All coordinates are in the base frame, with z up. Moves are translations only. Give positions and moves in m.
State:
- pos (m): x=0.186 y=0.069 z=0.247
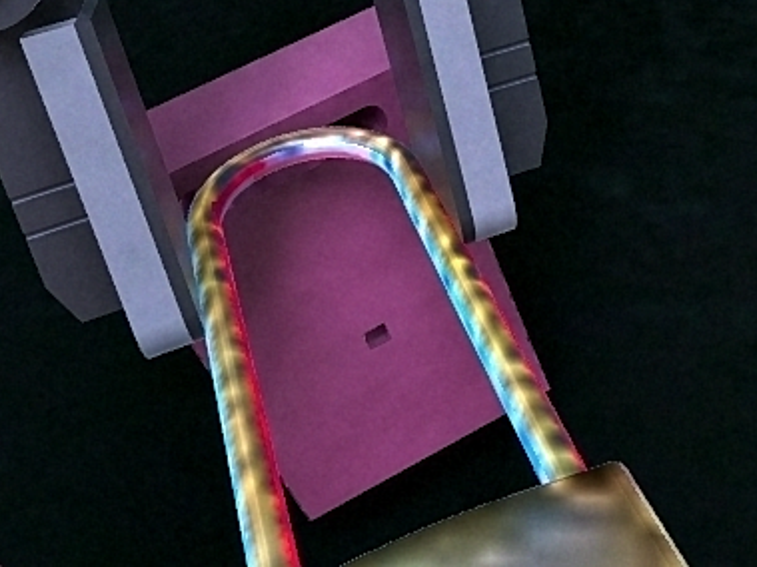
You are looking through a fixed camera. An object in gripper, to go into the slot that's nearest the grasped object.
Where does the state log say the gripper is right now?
x=0.186 y=0.069 z=0.247
